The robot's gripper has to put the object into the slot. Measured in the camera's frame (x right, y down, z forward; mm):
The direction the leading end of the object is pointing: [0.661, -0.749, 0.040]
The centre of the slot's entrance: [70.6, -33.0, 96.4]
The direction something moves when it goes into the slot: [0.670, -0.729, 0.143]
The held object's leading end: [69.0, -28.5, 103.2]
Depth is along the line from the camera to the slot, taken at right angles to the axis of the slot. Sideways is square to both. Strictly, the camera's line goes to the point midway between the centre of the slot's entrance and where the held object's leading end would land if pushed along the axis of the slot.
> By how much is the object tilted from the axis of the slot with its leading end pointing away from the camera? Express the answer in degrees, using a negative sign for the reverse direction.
-5.9
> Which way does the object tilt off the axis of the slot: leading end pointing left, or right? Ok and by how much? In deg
0.8 degrees right
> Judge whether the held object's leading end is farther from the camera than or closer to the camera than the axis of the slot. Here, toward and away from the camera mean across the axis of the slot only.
Farther
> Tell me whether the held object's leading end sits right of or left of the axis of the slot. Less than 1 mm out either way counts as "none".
none
